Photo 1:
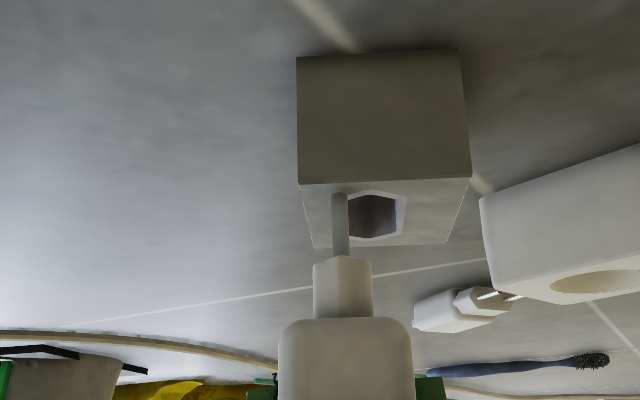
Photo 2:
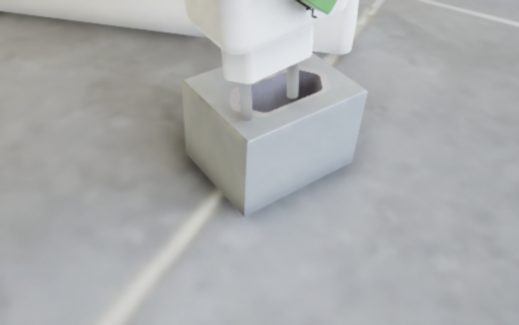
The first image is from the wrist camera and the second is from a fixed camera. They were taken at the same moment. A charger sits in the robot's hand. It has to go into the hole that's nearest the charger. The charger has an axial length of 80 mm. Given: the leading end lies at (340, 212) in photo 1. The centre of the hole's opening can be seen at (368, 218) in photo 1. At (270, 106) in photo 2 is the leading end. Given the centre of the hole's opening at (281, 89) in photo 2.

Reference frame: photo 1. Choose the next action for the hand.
Swing the charger's back end 5.5° to the far side, pivoting on its leading end. Move the charger 7.3 mm right and 10.3 mm to the far side. Then slide it straight in.
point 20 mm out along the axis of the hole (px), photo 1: (372, 293)
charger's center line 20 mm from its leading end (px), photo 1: (342, 289)
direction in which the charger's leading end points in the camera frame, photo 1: [-0.02, -0.89, 0.45]
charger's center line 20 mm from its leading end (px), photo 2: (268, 53)
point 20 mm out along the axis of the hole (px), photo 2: (285, 37)
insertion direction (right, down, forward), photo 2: [-0.05, 0.74, 0.68]
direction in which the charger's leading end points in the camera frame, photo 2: [0.03, 0.70, 0.71]
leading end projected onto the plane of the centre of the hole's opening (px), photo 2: (269, 110)
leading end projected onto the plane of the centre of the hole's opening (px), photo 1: (339, 205)
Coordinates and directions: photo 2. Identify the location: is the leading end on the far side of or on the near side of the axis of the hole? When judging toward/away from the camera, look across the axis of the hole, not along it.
near side
